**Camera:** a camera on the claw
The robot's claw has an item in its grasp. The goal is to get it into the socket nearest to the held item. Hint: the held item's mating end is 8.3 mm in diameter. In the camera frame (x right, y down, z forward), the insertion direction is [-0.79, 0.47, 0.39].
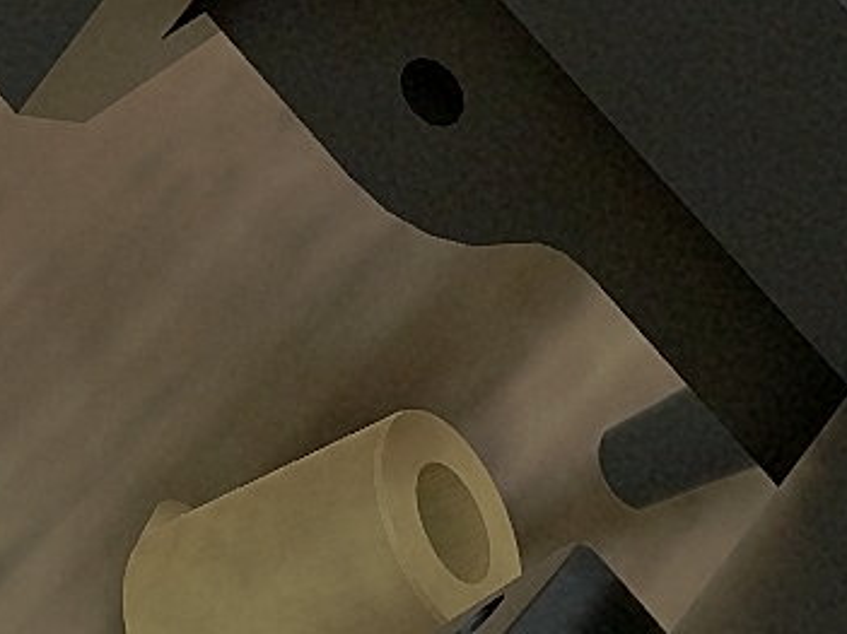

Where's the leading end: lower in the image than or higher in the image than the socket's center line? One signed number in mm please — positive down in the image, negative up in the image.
1.6
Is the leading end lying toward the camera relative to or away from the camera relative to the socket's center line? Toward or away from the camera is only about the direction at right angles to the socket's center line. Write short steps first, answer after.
Leading end at [617, 473], socket at [453, 522]
Gap along the axis ≈ 11.6 mm
Pushed straight in, it lands at [491, 529]
Its miss has a component of 31.6 px away from the camera
Scale that way ≈ 6.04 px/mm
Offset = 31.6 / 6.04 = 5.2 mm
Answer: Away
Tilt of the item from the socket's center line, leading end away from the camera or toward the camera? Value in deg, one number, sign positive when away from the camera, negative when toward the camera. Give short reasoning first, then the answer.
If it were straight, the item would be seen about 67° from end-on
It's seen about 63° from end-on
Its rear end leans 67 - 63 = 4° toward the camera, so its leading end points away from the camera
Answer: 4
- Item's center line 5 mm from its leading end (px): [671, 447]
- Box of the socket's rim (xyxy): [416, 461, 490, 584]
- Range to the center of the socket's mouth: 16.4 cm
